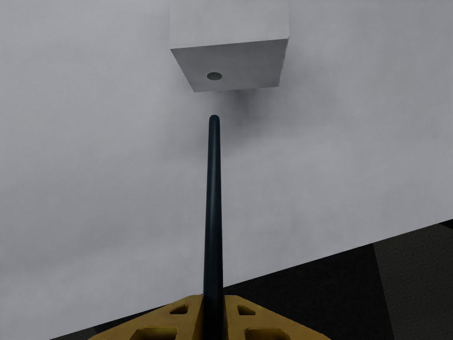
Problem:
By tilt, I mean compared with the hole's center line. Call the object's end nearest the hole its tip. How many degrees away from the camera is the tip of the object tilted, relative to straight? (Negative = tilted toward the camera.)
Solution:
2°
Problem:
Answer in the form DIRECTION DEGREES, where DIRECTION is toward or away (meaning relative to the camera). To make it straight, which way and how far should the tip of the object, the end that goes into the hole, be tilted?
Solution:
toward 2
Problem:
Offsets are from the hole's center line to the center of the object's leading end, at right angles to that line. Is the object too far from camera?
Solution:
Yes
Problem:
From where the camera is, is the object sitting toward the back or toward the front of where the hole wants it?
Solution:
back
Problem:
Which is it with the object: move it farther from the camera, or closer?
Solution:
Move it closer to the camera, 2.5 mm.
